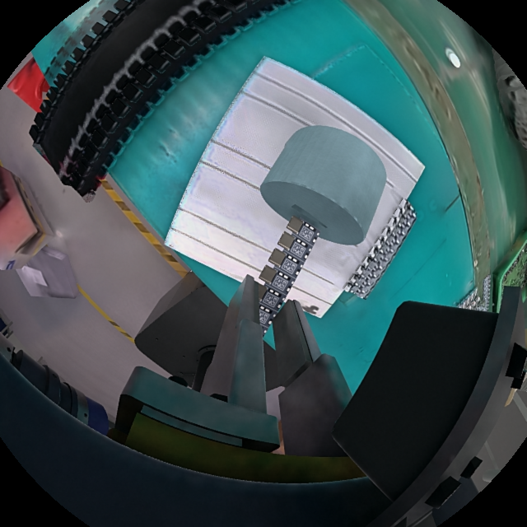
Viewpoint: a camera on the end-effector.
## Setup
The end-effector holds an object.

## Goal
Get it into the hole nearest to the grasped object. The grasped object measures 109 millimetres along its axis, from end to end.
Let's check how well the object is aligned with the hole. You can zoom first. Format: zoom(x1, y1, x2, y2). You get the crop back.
zoom(230, 180, 400, 350)
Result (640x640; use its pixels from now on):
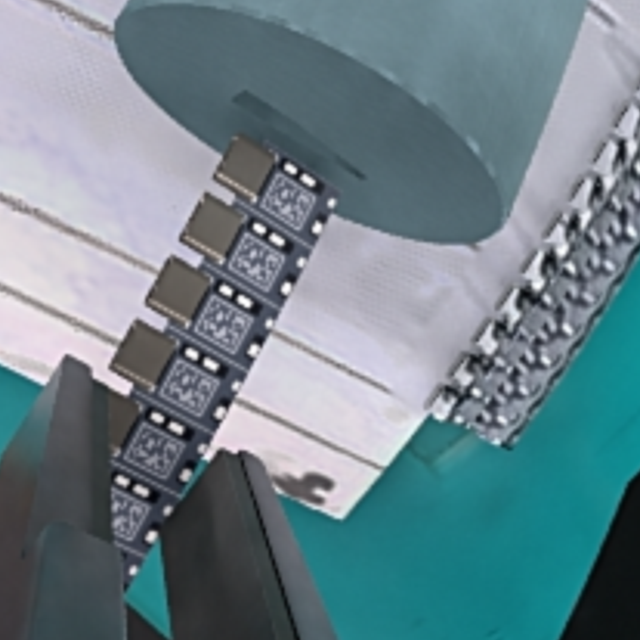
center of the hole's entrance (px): [303, 137]
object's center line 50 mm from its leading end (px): [143, 445]
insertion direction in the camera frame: [0.48, -0.88, 0.05]
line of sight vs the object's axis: 72°
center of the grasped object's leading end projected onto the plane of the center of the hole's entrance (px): [297, 150]
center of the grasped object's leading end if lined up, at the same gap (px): [298, 146]
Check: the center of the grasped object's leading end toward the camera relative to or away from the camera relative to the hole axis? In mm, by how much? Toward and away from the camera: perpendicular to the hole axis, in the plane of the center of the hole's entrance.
away, 6.8 mm
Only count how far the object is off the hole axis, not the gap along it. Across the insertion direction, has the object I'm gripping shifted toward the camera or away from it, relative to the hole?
It has shifted away from the camera.
